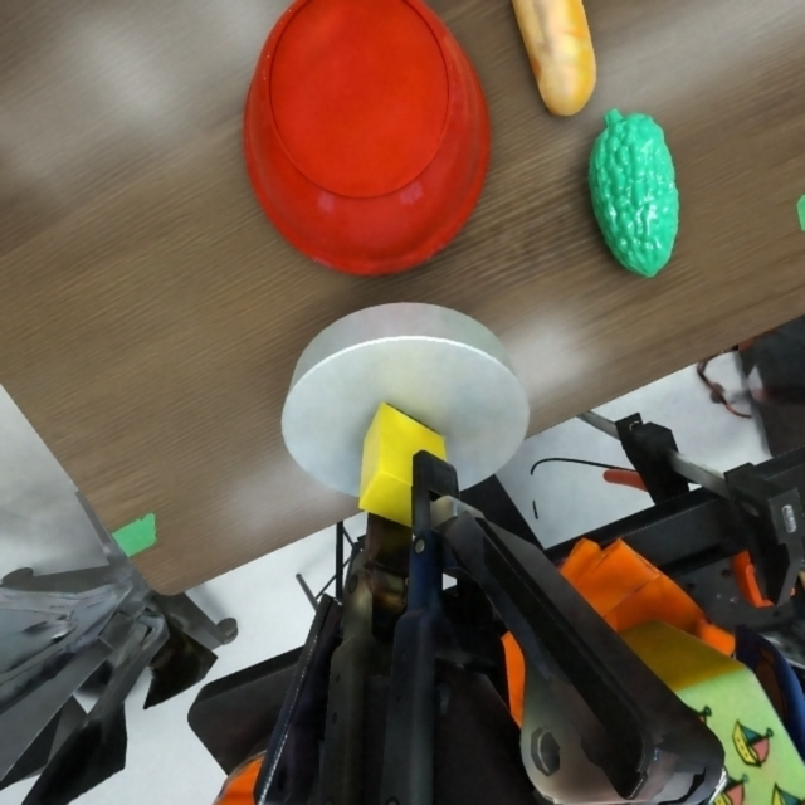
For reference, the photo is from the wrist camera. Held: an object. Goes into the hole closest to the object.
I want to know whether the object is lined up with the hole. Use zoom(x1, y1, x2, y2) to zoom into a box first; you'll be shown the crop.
zoom(310, 370, 490, 550)
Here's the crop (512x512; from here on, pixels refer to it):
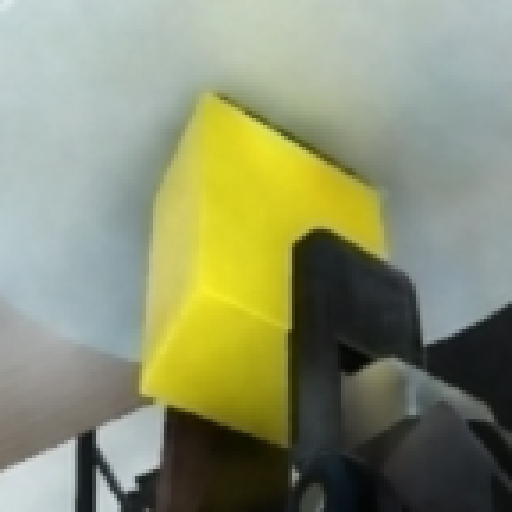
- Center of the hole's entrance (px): [274, 199]

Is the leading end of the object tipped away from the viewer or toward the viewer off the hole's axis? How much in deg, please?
1° away
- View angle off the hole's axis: 50°

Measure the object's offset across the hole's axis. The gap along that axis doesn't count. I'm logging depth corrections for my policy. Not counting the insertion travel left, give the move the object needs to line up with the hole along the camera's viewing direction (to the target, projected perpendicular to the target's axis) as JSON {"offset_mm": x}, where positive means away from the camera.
{"offset_mm": 3.9}

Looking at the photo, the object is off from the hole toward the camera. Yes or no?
Yes
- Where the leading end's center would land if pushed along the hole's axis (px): [265, 186]
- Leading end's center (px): [266, 195]
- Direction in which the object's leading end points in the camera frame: [-0.02, -0.68, 0.73]
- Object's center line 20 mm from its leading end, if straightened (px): [271, 290]
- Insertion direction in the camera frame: [-0.04, -0.69, 0.72]
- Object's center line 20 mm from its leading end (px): [269, 289]
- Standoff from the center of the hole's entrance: 2.2 mm
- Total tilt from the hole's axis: 2°
